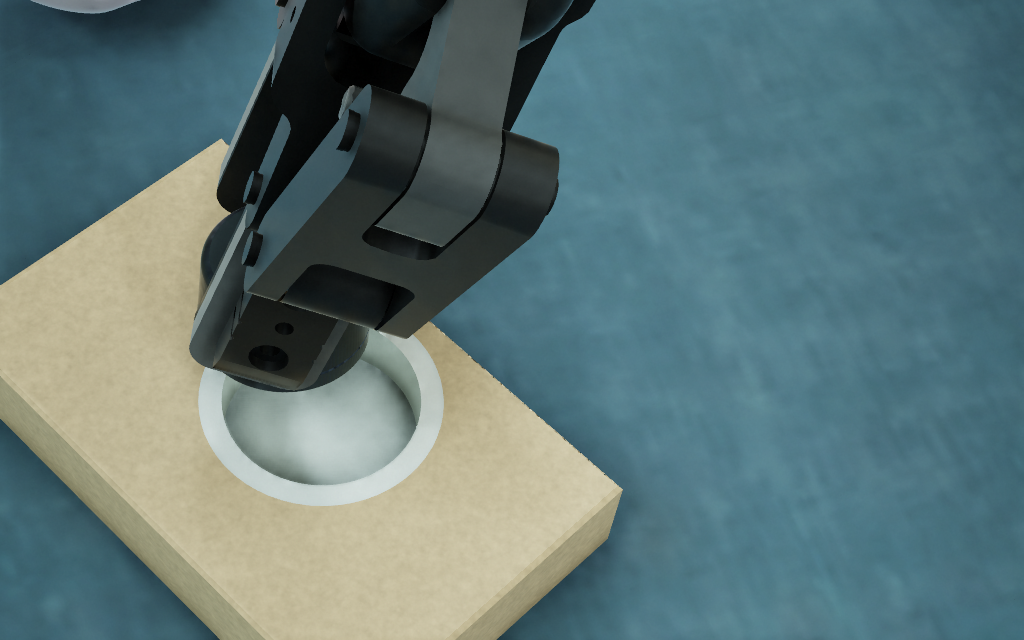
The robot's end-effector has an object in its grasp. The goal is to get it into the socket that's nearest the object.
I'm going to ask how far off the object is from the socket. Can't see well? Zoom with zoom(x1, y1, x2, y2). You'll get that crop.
zoom(80, 30, 560, 510)
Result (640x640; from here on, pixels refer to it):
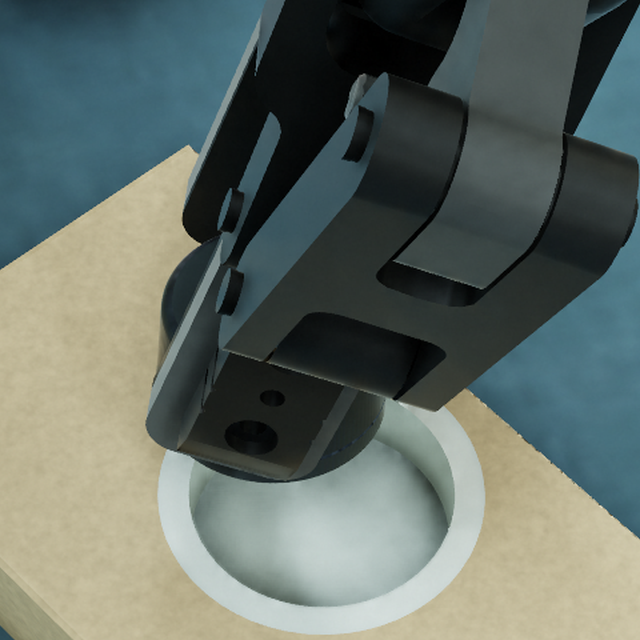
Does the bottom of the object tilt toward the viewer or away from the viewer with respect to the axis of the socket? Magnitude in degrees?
toward, 6.2 degrees
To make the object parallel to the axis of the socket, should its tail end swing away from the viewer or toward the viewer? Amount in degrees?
toward, 6.2 degrees
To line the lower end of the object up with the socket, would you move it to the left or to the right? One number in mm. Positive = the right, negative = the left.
7.1
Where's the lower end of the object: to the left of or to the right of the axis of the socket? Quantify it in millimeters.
left, 7.1 mm
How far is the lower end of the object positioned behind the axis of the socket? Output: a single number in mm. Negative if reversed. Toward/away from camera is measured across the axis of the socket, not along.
13.1
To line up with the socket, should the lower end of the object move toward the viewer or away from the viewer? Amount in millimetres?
toward, 13.1 mm
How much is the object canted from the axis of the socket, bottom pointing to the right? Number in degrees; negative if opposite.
-0.5
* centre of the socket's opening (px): (322, 491)
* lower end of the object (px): (272, 396)
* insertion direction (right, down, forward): [-0.11, 0.57, 0.82]
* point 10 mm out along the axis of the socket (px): (324, 450)
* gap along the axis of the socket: 2.9 mm
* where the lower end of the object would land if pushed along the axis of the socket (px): (272, 408)
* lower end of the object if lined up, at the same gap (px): (323, 479)
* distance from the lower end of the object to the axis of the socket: 14.9 mm
